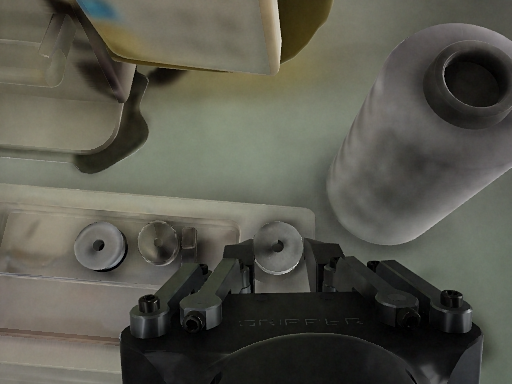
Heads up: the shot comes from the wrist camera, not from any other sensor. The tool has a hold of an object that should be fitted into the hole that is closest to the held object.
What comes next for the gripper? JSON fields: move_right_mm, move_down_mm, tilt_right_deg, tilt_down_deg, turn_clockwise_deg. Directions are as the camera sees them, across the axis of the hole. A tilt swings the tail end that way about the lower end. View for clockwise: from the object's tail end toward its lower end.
{"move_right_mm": -3.4, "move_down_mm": 3.4, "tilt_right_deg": 1, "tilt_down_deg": 0, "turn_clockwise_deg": 0}

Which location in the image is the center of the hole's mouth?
[270, 257]

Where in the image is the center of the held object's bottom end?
[276, 250]

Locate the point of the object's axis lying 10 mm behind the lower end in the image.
[277, 246]

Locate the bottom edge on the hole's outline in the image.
[270, 283]

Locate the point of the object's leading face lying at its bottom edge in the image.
[277, 274]

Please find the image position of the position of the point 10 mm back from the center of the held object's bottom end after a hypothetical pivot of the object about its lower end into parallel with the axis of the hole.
[277, 246]

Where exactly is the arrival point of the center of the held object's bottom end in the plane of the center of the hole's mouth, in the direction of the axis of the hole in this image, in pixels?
[276, 250]
